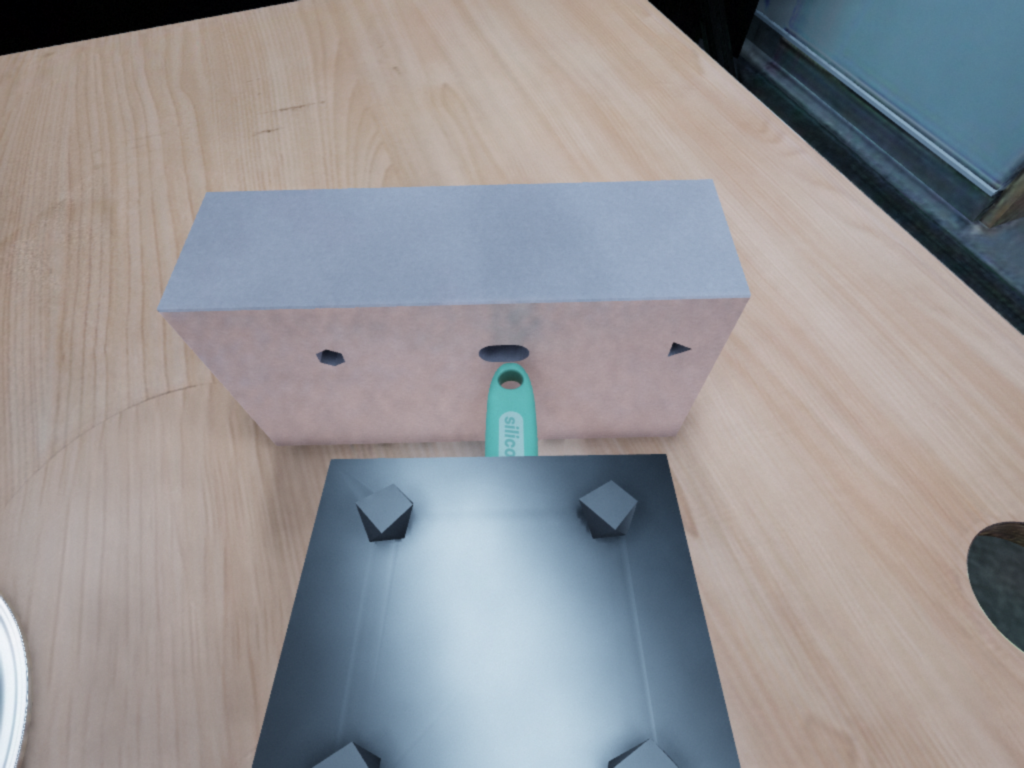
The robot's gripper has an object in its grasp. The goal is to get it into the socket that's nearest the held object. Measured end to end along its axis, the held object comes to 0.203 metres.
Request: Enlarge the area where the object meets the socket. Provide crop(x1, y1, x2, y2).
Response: crop(440, 310, 600, 470)
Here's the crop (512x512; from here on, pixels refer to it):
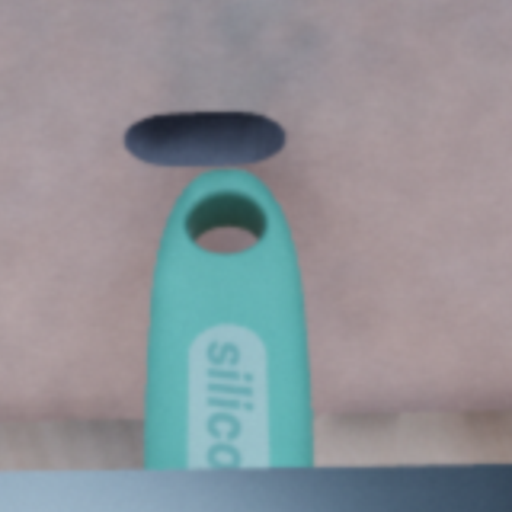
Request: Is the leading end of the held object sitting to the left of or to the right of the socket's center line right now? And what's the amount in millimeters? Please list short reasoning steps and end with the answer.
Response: Leading end at (225, 176), socket at (204, 139)
Gap along the axis ≈ 2.6 mm
Pushed straight in, it lands at (225, 155)
Its miss has a component of 20.3 px to the right
Scale that way ≈ 10.13 px/mm
Offset = 20.3 / 10.13 = 2.0 mm
Answer: Right, 2.0 mm
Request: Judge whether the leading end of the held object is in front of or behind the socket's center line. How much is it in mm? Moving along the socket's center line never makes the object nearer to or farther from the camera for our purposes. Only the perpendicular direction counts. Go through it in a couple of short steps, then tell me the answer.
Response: Leading end at (225, 176), socket at (204, 139)
Gap along the axis ≈ 2.6 mm
Pushed straight in, it lands at (225, 155)
Its miss has a component of 15.4 px away from the viewer
Scale that way ≈ 5.82 px/mm
Offset = 15.4 / 5.82 = 2.6 mm
Answer: Behind, 2.6 mm
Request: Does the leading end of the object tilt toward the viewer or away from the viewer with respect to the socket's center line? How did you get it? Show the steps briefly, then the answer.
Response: If it were straight, the object would be seen about 56° from end-on
It's seen about 50° from end-on
Its back end leans 56 - 50 = 6° toward the viewer, so its leading end points away from the viewer
Answer: Away
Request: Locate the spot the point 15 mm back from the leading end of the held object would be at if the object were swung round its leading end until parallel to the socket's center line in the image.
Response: (228, 308)
